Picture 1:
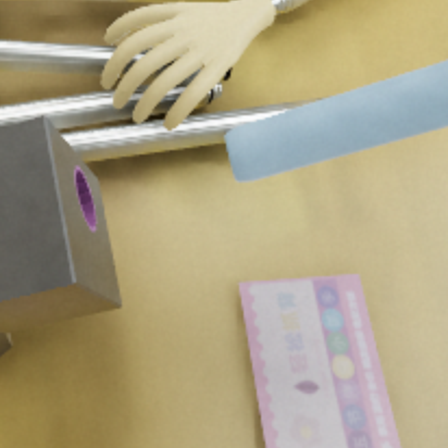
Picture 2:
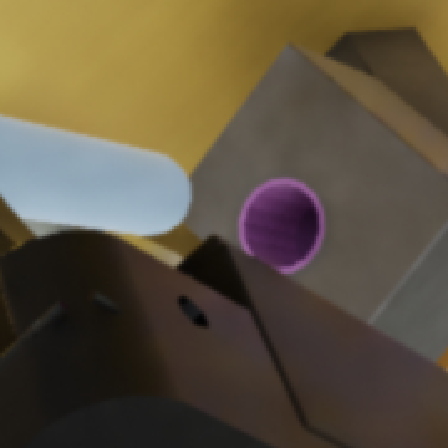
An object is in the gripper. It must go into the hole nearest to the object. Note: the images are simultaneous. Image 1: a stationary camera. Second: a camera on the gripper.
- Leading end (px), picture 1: (229, 158)
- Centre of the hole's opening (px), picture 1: (86, 199)
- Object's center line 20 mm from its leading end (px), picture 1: (323, 130)
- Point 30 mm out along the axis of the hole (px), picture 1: (212, 164)
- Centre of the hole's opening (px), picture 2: (281, 225)
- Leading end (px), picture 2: (159, 195)
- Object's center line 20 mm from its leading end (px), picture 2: (90, 182)
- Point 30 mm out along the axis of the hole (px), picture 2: (186, 203)
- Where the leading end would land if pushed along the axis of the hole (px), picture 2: (268, 222)
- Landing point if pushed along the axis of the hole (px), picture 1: (87, 197)

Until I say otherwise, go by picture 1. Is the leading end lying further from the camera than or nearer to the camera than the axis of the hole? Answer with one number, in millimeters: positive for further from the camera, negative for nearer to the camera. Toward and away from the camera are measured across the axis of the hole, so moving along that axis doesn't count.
2.5

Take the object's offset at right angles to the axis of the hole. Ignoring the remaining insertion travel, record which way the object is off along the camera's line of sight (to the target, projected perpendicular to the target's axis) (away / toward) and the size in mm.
Away, 2.5 mm

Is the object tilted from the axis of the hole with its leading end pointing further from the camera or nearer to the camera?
Further

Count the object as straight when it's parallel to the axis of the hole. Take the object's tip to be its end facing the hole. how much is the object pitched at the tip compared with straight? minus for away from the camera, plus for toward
-3.2°
